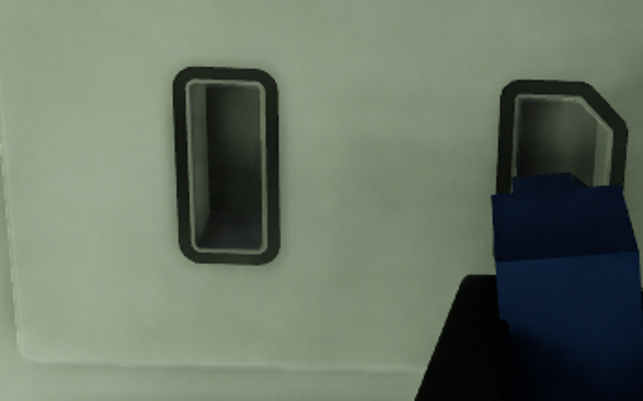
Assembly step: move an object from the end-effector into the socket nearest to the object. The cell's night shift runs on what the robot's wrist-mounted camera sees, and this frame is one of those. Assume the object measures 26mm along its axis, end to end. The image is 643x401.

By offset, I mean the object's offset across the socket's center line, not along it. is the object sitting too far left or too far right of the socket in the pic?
too far left
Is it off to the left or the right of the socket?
left
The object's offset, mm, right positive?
-1.8 mm
